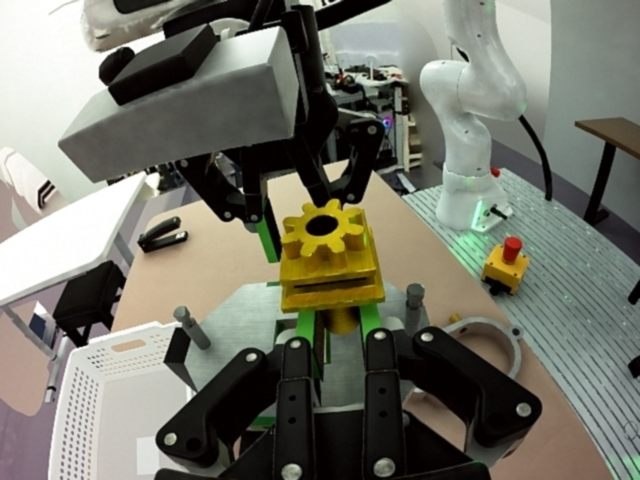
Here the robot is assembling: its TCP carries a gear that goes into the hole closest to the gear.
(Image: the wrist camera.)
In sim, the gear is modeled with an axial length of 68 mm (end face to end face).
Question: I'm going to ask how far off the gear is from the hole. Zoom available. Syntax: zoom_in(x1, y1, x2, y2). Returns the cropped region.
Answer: zoom_in(190, 140, 450, 400)
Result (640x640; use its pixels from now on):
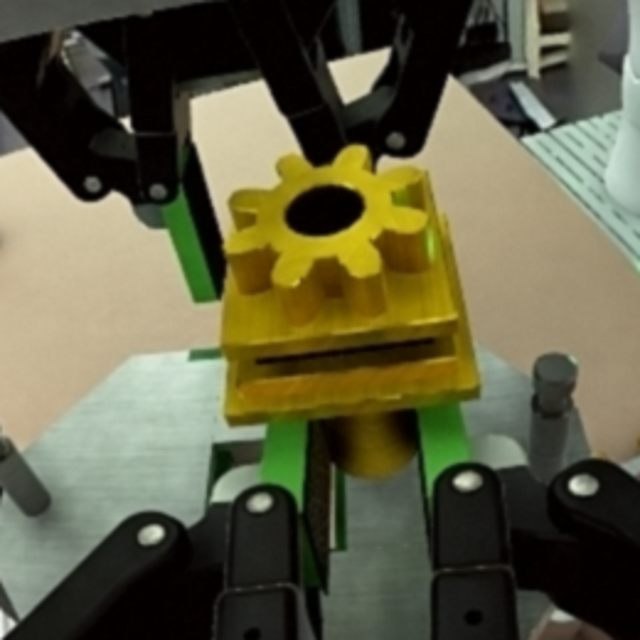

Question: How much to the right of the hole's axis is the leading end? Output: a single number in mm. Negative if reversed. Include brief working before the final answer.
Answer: Leading end at (372, 436), hole at (274, 493)
Gap along the axis ≈ 25.1 mm
Pushed straight in, it lands at (383, 495)
Its miss has a component of 104.2 px to the right
Scale that way ≈ 3.95 px/mm
Offset = 104.2 / 3.95 = 26.4 mm
So: 26.4

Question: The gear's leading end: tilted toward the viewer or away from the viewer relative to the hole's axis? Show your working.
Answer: Leading end at (372, 436)
50 mm back along its center line: (340, 286)
If it were straight, that would be at (341, 268)
The difference has a component of 16.2 px toward the viewer
At about 3.73 px/mm, that's 16.2 / 3.73 = 4.3 mm
Its top leans asin(4.3 / 50) = 5° that way, so its leading end points away from the viewer
So: away

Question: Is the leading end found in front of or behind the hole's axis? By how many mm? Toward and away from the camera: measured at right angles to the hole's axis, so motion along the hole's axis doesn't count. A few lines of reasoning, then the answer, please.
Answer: Leading end at (372, 436), hole at (274, 493)
Gap along the axis ≈ 25.1 mm
Pushed straight in, it lands at (383, 495)
Its miss has a component of 31.2 px toward the viewer
Scale that way ≈ 3.24 px/mm
Offset = 31.2 / 3.24 = 9.6 mm
So: in front, 9.6 mm

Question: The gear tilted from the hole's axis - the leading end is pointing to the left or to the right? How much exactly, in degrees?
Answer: right, 1°

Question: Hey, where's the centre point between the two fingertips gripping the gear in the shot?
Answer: (367, 396)

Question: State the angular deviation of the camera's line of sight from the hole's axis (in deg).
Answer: 35°

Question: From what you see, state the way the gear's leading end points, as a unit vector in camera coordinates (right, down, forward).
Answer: [0.16, 0.72, 0.68]
